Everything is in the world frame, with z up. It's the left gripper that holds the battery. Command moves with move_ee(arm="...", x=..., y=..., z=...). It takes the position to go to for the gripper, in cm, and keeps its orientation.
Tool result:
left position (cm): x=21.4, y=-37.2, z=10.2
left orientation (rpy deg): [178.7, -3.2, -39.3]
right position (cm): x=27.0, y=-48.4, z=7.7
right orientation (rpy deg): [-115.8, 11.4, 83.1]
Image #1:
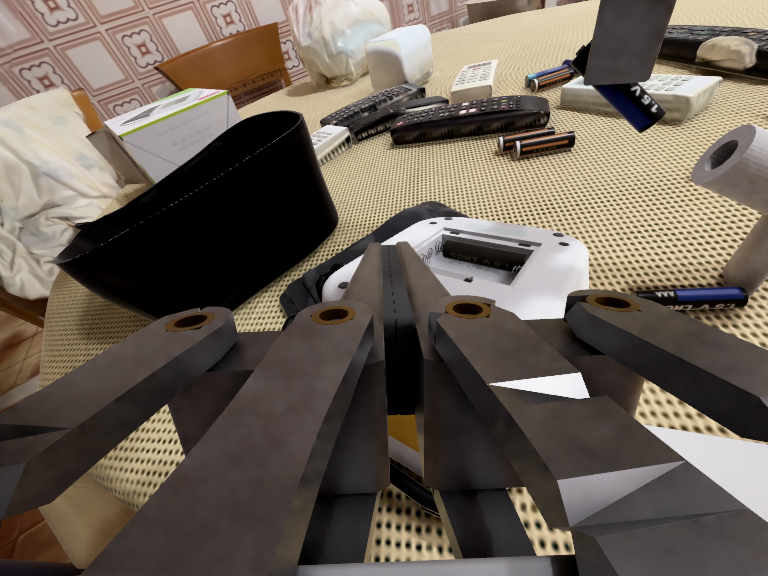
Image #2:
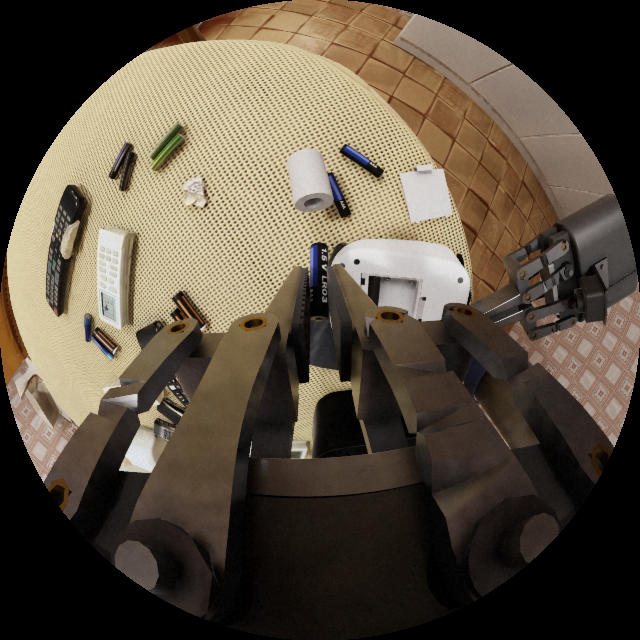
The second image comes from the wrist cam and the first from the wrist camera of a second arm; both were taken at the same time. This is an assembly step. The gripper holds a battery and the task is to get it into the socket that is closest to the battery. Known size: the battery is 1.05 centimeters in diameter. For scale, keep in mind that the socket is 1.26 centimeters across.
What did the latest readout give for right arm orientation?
[-115.8, 11.4, 83.1]

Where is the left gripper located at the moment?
x=21.4, y=-37.2, z=10.2
